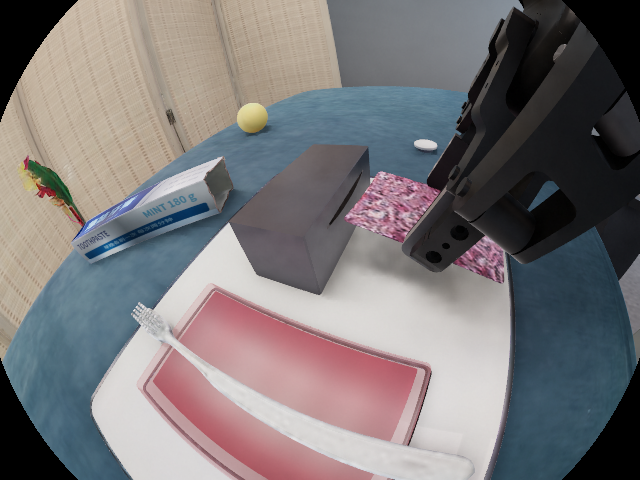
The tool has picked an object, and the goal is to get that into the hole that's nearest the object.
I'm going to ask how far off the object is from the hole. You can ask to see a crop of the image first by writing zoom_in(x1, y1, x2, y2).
zoom_in(290, 60, 590, 360)
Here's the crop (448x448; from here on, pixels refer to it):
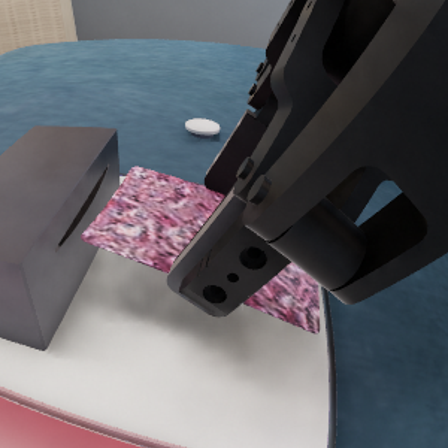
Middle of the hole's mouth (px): (87, 204)
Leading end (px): (109, 199)
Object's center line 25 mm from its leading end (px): (172, 219)
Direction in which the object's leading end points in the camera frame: [-0.86, -0.34, 0.37]
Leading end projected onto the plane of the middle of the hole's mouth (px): (84, 196)
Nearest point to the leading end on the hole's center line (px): (111, 207)

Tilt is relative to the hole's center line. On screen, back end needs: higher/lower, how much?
Higher, 10°

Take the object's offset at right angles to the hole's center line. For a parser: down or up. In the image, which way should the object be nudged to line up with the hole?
down

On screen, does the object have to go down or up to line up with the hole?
Down

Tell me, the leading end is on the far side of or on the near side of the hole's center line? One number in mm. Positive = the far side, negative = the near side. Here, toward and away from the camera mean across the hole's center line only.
-4.0

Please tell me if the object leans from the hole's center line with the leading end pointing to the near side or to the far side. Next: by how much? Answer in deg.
0°
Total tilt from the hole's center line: 10°
